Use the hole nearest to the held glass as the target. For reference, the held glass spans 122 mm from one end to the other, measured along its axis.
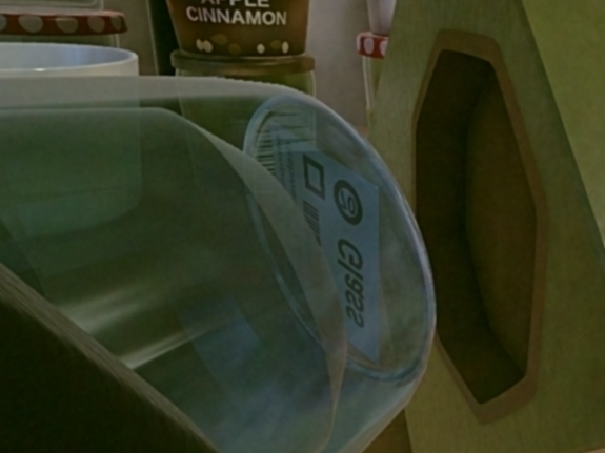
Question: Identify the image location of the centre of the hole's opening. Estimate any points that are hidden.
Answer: (460, 226)
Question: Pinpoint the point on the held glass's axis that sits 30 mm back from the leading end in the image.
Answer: (120, 335)
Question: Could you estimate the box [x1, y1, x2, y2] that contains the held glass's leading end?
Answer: [247, 88, 439, 378]
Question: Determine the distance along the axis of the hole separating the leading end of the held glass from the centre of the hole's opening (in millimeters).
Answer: 21 mm
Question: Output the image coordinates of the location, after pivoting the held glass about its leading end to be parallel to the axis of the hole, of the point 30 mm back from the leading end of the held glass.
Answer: (101, 265)
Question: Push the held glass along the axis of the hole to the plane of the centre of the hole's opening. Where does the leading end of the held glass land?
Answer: (459, 229)
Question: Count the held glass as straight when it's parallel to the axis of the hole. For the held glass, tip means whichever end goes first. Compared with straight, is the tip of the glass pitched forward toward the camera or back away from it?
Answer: The tip is pitched back away from the camera.
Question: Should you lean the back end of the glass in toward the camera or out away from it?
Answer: away
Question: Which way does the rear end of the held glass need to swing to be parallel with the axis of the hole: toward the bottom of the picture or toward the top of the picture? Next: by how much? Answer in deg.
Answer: up, 17°
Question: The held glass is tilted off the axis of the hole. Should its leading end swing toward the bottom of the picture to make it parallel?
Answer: yes
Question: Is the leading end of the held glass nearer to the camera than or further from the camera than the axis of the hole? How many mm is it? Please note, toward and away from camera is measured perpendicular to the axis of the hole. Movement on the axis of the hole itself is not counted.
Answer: further, 1 mm
